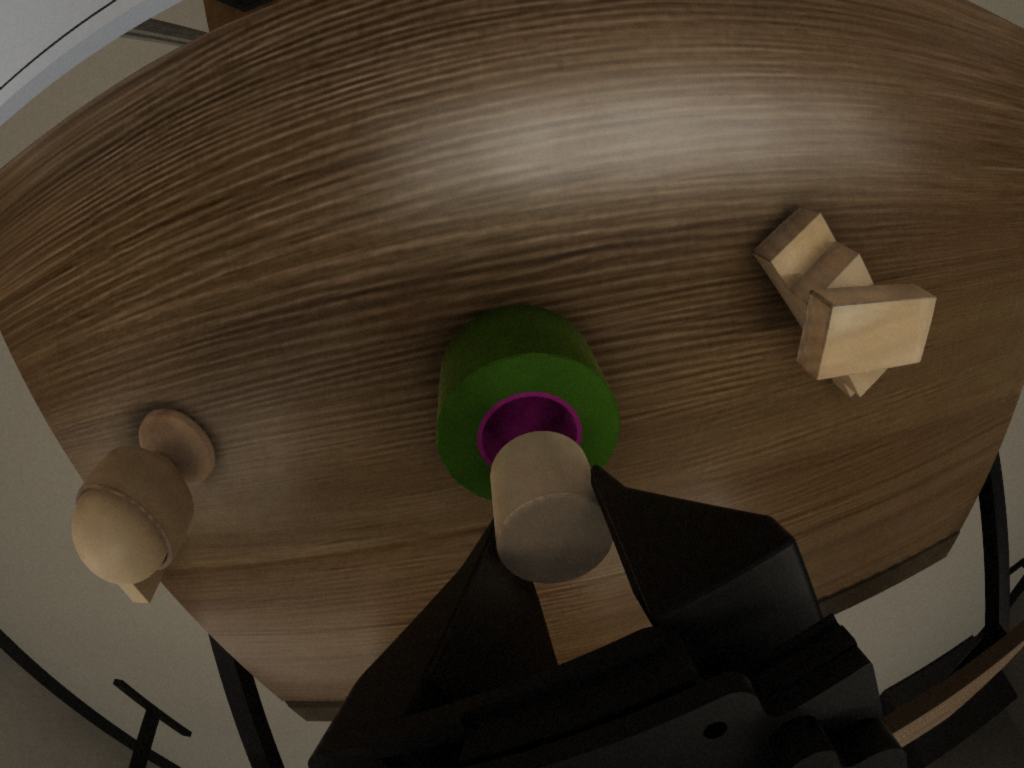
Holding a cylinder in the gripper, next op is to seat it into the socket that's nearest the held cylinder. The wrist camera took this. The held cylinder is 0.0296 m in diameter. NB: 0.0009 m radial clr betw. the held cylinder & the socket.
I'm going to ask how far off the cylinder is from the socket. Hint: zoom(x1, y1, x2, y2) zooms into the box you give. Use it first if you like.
zoom(430, 360, 670, 600)
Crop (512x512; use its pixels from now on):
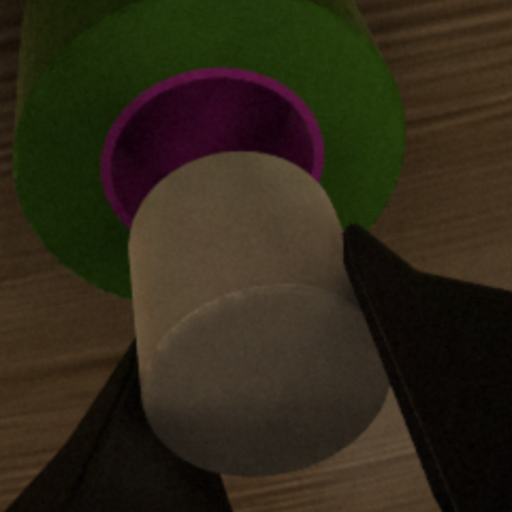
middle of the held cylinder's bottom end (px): (234, 243)
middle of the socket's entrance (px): (213, 167)
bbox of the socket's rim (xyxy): [111, 78, 314, 246]
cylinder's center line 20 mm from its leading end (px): (255, 334)
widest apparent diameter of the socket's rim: 204 px
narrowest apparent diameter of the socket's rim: 167 px
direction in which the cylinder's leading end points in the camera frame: [-0.08, -0.40, 0.91]
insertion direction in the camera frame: [-0.09, -0.49, 0.86]
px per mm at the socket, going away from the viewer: 5.3
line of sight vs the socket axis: 36.7°
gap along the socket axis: 17.4 mm
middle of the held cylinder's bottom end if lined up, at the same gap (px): (228, 241)
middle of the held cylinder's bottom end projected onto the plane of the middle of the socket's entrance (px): (218, 169)
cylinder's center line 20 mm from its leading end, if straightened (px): (256, 347)
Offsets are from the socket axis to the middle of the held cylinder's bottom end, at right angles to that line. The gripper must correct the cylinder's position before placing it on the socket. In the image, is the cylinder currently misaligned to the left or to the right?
To the right
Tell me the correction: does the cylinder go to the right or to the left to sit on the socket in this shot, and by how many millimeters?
To the left, 0.6 millimeters
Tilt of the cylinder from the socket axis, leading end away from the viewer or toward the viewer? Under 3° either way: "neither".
away
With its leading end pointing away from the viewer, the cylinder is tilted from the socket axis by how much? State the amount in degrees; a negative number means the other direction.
6.0
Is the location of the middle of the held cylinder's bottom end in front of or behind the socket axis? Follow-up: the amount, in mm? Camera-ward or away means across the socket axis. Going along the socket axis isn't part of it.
behind, 0.6 mm
